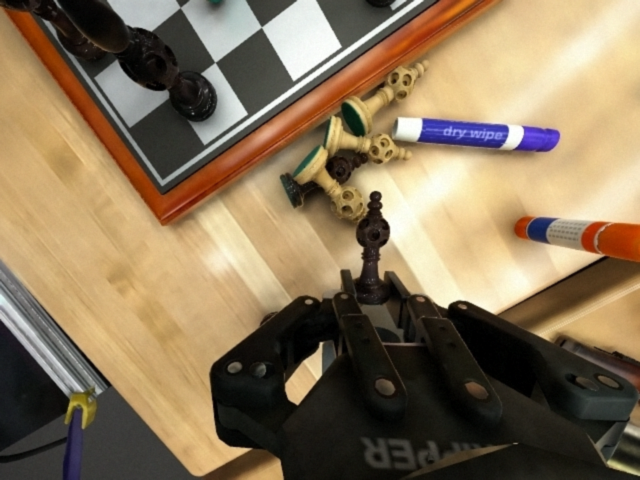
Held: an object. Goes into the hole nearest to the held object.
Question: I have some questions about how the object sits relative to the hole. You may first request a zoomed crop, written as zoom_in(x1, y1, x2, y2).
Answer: zoom_in(250, 180, 490, 420)
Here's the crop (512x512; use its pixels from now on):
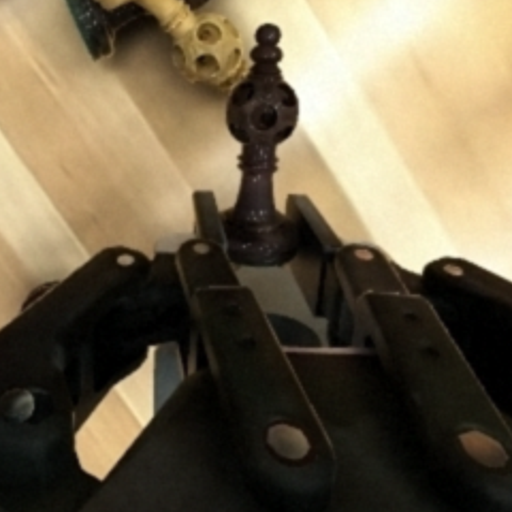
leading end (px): (252, 246)
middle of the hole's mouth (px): (271, 337)
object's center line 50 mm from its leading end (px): (261, 89)
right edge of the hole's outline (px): (322, 344)
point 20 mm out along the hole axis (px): (274, 277)
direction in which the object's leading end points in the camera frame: [-0.01, 0.98, 0.21]
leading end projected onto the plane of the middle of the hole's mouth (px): (249, 323)
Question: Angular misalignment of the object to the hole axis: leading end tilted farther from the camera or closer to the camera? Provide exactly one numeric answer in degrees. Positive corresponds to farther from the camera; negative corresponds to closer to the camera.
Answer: 3
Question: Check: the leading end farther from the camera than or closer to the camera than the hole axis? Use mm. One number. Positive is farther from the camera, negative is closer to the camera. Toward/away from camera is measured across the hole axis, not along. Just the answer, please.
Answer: 6.3
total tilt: 3°
